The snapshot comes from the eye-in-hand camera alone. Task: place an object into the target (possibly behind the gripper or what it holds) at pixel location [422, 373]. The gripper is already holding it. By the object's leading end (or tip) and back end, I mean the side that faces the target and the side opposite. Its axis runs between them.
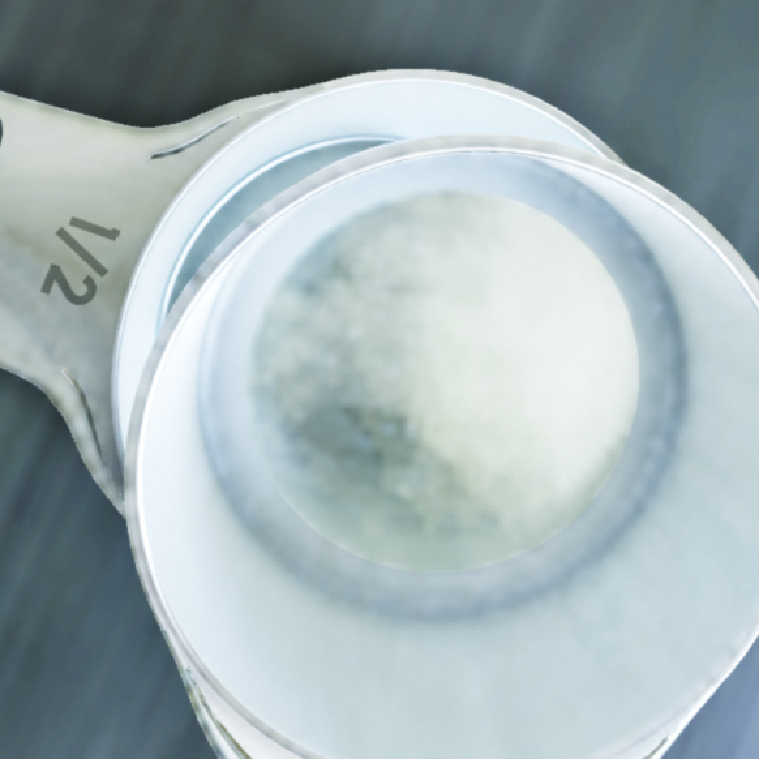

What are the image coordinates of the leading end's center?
(443, 381)
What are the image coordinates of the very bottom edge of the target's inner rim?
(422, 682)
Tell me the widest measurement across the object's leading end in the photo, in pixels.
494 px
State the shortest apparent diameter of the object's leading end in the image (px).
474 px
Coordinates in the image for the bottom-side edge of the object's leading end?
(439, 616)
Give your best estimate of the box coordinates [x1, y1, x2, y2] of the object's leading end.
[194, 136, 685, 616]
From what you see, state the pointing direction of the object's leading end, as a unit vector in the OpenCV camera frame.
[-0.07, -0.10, 0.99]
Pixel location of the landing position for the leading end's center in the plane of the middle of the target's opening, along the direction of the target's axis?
(420, 369)
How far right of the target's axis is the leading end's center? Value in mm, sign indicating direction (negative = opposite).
-0.2
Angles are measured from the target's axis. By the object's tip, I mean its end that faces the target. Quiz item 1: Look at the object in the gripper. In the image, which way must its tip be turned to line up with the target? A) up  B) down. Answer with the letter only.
B
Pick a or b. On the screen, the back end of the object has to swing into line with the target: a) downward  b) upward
b
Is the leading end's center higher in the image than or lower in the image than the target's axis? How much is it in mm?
higher, 0.5 mm
